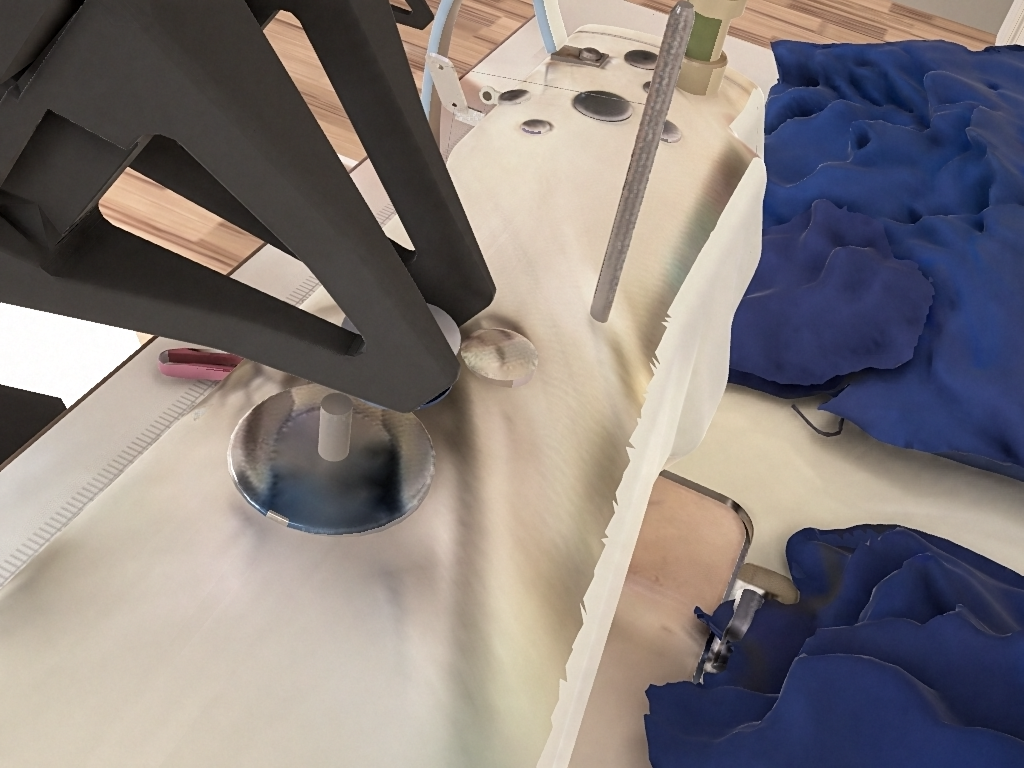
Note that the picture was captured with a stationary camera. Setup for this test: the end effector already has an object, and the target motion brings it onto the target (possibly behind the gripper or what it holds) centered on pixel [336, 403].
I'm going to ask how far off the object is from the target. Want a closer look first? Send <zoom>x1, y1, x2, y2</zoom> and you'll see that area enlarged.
<zoom>280, 220, 540, 480</zoom>
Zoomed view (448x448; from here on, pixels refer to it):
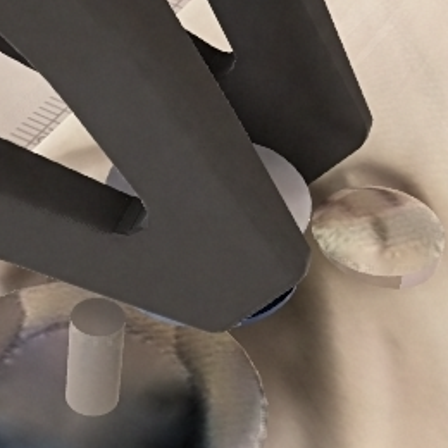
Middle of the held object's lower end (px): (201, 257)
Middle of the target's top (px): (98, 316)
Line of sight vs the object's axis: 47°
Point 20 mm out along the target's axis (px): (108, 168)
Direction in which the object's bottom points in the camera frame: [-0.16, 0.72, 0.67]
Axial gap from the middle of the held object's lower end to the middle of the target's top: 3.4 mm
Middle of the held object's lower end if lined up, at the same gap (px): (99, 293)
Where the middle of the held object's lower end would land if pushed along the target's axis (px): (198, 281)
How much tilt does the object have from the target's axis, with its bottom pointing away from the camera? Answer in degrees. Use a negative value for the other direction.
0
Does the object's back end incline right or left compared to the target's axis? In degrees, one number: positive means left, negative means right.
0
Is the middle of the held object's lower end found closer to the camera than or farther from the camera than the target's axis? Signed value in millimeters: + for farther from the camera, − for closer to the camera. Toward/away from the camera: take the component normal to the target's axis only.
6.7
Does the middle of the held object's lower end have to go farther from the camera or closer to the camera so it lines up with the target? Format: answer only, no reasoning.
Closer
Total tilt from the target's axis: 0°
